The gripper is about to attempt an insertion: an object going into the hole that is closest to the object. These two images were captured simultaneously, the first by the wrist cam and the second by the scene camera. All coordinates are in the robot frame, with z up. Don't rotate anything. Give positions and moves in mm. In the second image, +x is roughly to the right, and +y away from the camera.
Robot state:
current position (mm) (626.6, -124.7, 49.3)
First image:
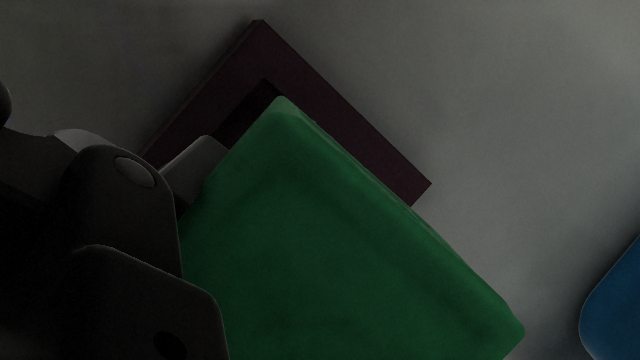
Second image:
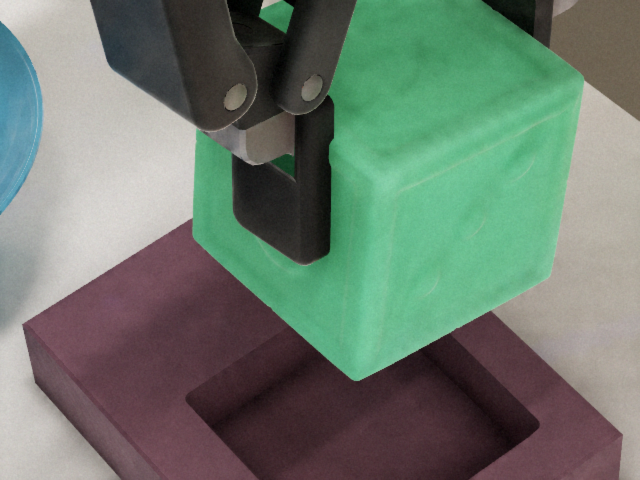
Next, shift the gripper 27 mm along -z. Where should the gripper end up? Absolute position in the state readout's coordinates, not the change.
(626.6, -124.7, 22.3)
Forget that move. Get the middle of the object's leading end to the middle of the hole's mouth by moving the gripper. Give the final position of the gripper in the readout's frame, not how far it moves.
(623.3, -127.2, -1.9)
